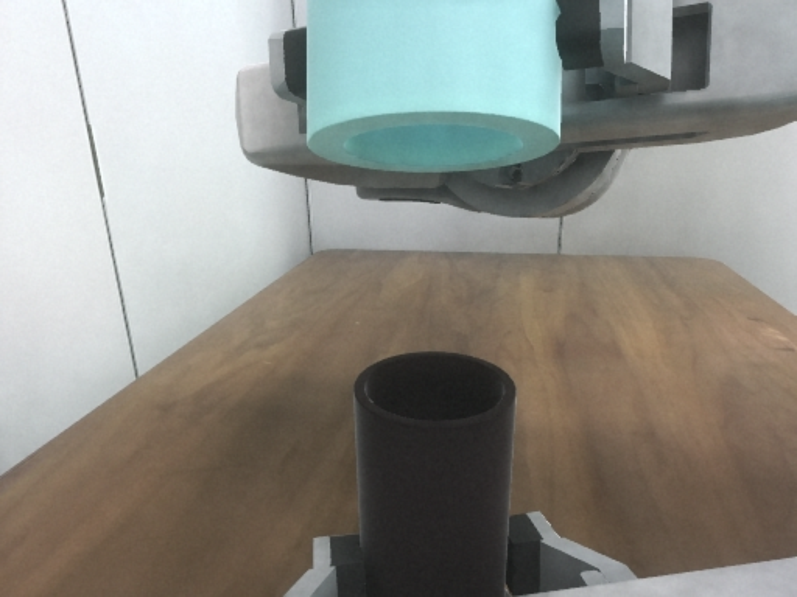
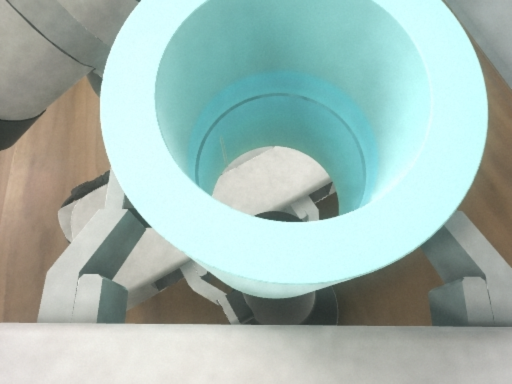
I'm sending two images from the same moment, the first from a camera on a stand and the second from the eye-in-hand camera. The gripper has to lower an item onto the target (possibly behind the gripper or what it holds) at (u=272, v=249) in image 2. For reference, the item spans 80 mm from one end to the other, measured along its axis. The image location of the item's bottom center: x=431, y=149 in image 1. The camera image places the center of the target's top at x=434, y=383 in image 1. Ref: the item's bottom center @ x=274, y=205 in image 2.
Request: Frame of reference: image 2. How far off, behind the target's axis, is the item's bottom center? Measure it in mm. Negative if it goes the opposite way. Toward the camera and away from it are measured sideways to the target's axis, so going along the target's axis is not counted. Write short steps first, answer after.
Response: Image 2: bottom at x=274, y=205, target at x=272, y=249
Image 1: bottom at x=431, y=149, target at x=434, y=383
Let g be the gap along the axis, d the offset away from image 2's camera, and s the offset to the right in image 2
s ≈ 2.9 mm
In image 2 it looks 15.1 mm out along the axis: 0.4 g + 0.91 d - 0.02 s = 15.1
In image 1 it looks 59.6 mm out along the axis: 0.89 g - 0.44 d + 0.1 s = 59.6
Solving: g = 61.5 mm, d = -10.4 mm
Final answer: -10.4

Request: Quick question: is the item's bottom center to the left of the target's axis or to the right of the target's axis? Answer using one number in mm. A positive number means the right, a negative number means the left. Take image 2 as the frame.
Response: 2.9

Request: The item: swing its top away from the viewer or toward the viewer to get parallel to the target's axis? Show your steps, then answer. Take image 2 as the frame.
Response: Bottom at x=274, y=205
50 mm back along its center line: x=282, y=153
If it were straight, that would be at x=264, y=106
The difference has a component of 43.9 px toward the viewer
At about 3.17 px/mm, that's 43.9 / 3.17 = 13.8 mm
Its top leans asin(13.8 / 50) = 16° that way, so its bottom points away from the viewer
Final answer: Away

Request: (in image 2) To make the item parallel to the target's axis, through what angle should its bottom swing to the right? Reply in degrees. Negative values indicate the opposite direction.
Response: 3

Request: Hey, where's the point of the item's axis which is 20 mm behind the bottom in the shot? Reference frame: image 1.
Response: x=432, y=70

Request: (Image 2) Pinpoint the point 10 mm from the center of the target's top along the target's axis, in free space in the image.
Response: x=271, y=241

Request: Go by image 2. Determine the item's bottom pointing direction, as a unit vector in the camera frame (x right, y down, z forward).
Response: [0.01, 0.28, 0.96]

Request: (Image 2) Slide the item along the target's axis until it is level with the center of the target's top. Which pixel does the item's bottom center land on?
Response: x=281, y=268

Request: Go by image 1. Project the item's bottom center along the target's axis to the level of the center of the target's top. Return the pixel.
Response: x=432, y=365
